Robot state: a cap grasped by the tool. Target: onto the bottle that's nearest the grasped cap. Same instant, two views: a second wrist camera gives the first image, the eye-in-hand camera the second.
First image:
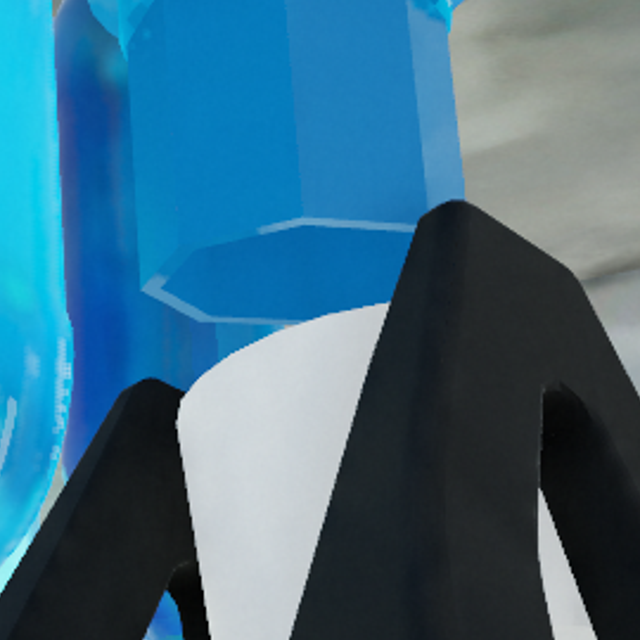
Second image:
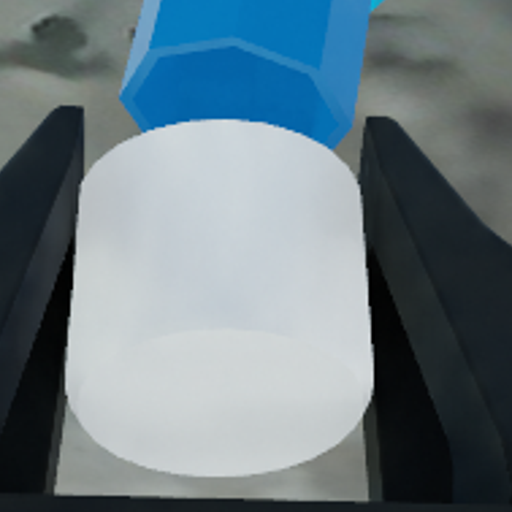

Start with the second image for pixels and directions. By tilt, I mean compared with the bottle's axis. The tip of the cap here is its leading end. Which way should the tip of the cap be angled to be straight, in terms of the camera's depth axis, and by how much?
Toward the camera, 3°

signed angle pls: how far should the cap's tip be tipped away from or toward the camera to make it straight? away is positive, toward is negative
-3°

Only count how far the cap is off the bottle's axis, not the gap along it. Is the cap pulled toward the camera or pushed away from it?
pushed

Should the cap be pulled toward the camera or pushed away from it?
pulled

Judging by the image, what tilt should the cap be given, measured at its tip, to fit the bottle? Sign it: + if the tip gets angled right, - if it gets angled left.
10°
